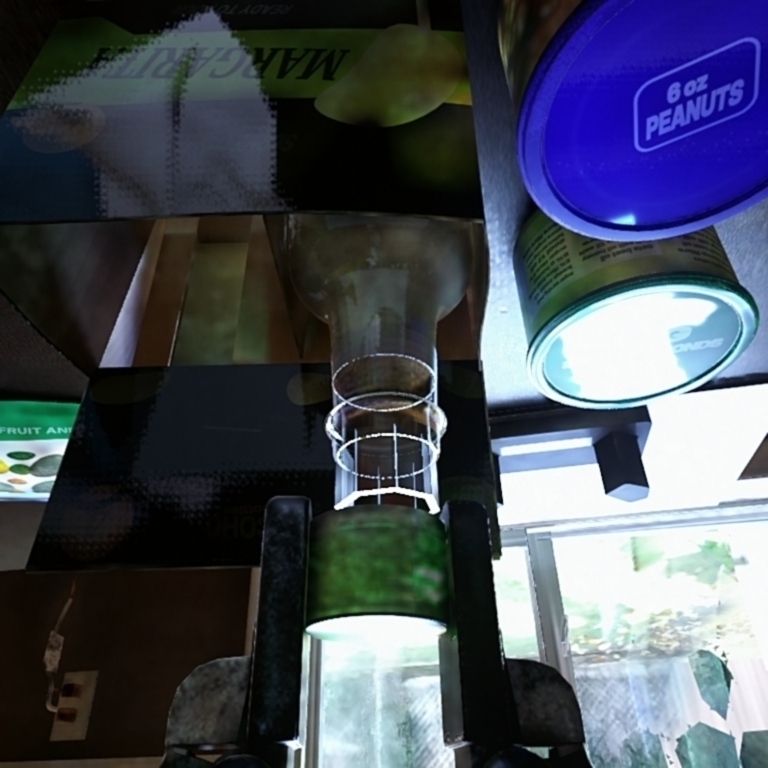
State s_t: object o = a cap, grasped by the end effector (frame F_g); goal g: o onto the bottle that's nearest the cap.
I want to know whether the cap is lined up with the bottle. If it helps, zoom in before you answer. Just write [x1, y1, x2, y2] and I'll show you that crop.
[270, 440, 500, 670]
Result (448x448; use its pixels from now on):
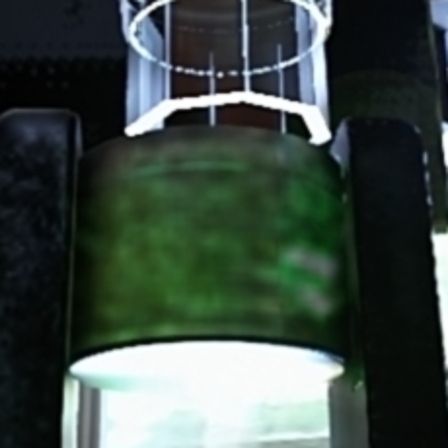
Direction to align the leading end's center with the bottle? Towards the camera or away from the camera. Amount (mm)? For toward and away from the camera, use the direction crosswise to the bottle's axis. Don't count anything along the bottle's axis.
away, 5 mm
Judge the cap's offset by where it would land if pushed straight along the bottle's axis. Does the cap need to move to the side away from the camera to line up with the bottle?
Yes
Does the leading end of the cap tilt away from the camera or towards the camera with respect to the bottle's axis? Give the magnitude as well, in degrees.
0°
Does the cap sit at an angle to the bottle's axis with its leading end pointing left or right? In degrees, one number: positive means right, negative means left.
1
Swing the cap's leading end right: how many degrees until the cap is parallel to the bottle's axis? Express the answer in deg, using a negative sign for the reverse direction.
-1
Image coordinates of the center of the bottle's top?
[229, 134]
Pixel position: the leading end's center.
[206, 174]
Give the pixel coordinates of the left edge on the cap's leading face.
[71, 176]
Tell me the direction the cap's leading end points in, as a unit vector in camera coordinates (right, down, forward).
[-0.01, -0.84, 0.54]
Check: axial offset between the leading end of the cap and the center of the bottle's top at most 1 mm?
no
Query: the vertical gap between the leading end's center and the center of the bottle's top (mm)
6 mm
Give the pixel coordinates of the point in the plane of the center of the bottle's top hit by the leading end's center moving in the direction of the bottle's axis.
[205, 116]
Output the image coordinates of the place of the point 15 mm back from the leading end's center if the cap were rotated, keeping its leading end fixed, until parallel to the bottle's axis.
[209, 339]
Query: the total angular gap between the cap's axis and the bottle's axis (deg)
1°
